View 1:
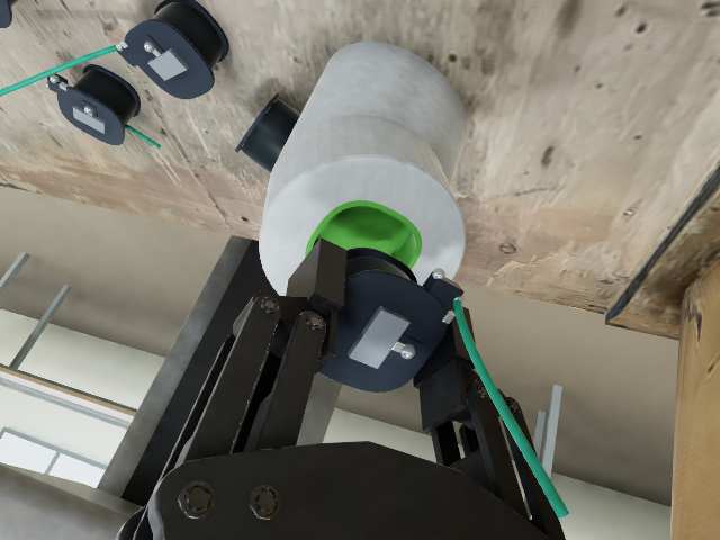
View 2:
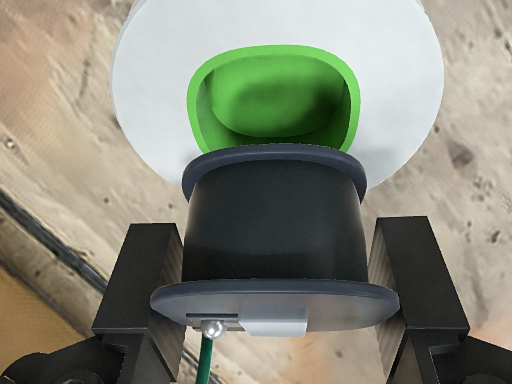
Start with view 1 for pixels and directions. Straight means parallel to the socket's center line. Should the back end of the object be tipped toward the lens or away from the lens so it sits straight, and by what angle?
Away from the lens, 10°
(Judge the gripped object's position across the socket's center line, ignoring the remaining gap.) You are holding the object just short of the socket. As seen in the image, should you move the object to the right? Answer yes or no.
Yes
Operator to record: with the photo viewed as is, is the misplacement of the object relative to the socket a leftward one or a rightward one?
Leftward
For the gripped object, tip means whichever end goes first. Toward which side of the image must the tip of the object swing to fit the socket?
Right
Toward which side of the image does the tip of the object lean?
Left
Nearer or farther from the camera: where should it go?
nearer
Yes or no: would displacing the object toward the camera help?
Yes
